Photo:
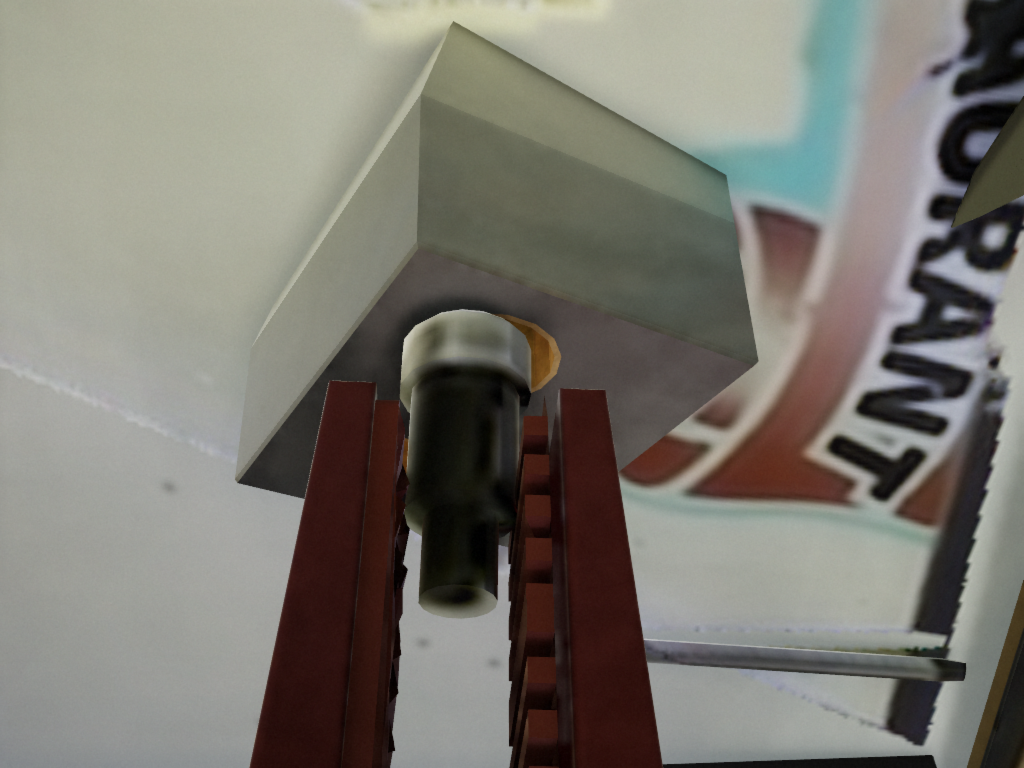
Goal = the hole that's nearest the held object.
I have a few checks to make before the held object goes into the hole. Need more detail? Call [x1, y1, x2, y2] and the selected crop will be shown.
[220, 40, 830, 650]
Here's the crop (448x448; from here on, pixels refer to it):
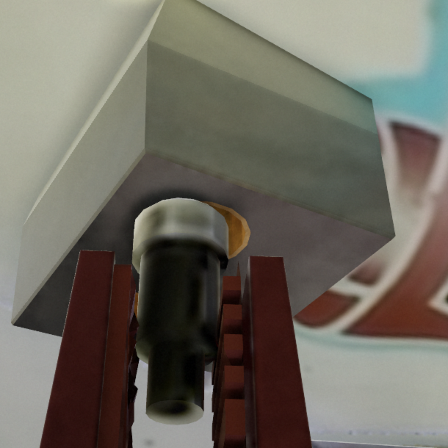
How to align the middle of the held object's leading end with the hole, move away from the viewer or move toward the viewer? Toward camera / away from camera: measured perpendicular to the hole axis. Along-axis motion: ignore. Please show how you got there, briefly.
Leading end at (181, 222), hole at (192, 235)
Gap along the axis ≈ 2.9 mm
Pushed straight in, it lands at (181, 205)
Its miss has a component of 29.9 px toward the viewer
Scale that way ≈ 4.22 px/mm
Offset = 29.9 / 4.22 = 7.1 mm
=> away
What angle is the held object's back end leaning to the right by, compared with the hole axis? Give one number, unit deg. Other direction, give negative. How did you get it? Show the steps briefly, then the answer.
Leading end at (181, 222)
20 mm back along its center line: (176, 353)
If it were straight, that would be at (182, 355)
The difference has a component of 5.2 px to the left
At about 8.22 px/mm, that's 5.2 / 8.22 = 0.6 mm
Its back end leans asin(0.6 / 20) = 2° that way, so its leading end points to the right
=> -2
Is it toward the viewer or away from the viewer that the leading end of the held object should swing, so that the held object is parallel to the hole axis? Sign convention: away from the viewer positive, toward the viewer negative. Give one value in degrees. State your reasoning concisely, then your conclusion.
If it were straight, the held object would be seen about 54° from end-on
It's seen about 52° from end-on
Its back end leans 54 - 52 = 2° toward the viewer, so its leading end points away from the viewer
=> -2
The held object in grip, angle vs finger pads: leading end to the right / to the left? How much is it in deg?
0°
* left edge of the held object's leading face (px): (134, 222)
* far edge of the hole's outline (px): (192, 264)
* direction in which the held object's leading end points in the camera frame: [0.01, -0.81, 0.58]
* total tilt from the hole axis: 2°
